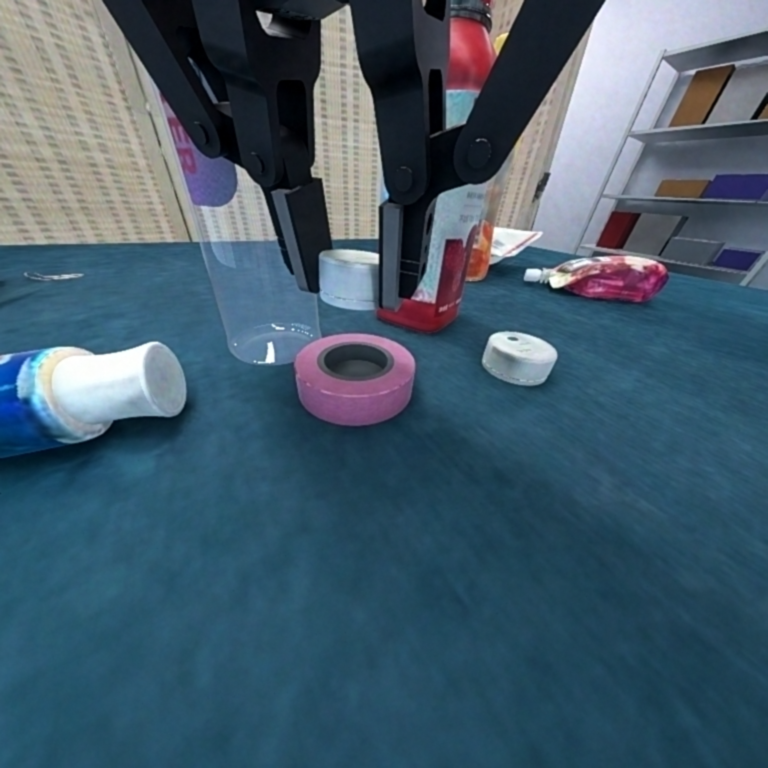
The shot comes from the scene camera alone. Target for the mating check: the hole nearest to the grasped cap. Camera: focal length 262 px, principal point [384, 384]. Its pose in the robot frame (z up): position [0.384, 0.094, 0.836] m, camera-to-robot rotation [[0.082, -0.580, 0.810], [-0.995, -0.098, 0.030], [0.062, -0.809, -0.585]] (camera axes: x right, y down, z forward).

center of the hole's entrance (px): [356, 359]
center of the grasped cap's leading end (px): [356, 298]
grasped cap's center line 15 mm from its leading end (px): [357, 262]
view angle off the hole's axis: 59°
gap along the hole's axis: 0.031 m
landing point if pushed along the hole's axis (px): [356, 358]

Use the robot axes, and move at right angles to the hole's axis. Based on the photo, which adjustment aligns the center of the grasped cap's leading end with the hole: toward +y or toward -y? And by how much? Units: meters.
0.000 m

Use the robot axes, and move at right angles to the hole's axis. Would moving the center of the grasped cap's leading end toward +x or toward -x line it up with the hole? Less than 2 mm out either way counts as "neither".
neither

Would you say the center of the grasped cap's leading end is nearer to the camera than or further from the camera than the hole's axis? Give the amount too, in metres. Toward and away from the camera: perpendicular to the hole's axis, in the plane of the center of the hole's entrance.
0.000 m

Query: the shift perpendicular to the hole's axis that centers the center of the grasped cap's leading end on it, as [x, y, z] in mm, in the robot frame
[-0.5, -0.1, 0.0]

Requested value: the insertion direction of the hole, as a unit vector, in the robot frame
[0.00, 0.00, -1.00]
